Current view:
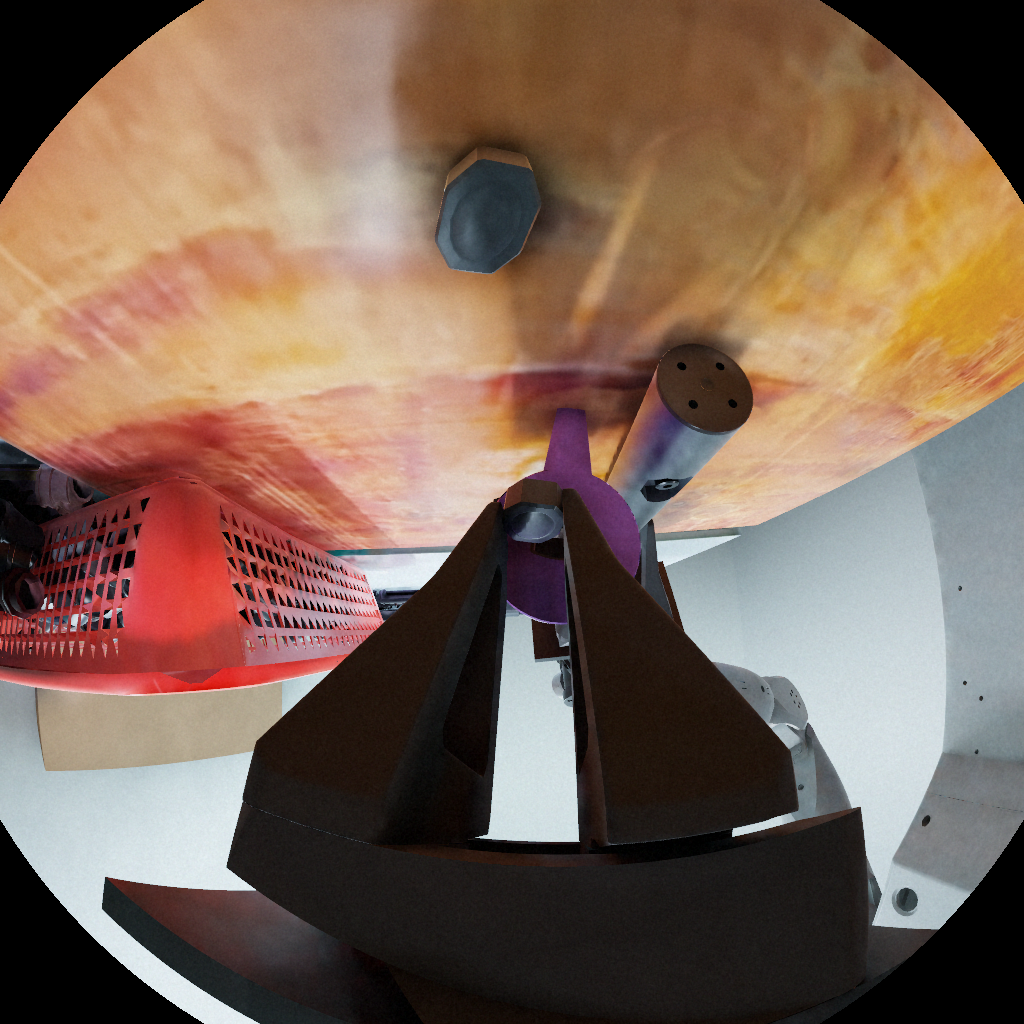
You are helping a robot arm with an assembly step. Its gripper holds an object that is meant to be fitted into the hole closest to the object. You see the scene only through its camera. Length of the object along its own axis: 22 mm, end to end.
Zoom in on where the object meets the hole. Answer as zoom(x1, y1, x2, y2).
zoom(420, 410, 650, 640)
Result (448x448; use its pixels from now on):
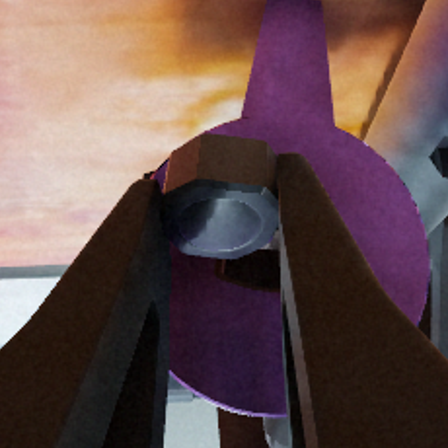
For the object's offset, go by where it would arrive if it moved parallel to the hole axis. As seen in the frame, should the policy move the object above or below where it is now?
Below
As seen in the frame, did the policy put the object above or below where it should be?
Above
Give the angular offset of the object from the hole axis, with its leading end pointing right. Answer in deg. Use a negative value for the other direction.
-8
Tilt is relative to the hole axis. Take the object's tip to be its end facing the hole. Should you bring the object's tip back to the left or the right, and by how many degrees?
The right, 8°
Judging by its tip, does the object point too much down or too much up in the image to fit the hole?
down
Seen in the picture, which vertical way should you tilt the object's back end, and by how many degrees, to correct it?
Down, 10°
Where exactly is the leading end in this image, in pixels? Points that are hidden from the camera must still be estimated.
[210, 236]
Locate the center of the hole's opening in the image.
[278, 259]
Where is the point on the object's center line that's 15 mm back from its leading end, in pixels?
[225, 188]
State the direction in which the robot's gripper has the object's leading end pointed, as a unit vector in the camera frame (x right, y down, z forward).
[-0.08, 0.42, 0.90]
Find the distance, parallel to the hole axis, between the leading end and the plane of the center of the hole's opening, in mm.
Can't tell exactly from nearly end-on: probably 0 to 7 mm. A side view would settle it.
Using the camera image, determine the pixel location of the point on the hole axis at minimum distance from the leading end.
[280, 254]
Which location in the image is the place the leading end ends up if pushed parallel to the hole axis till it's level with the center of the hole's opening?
[210, 242]
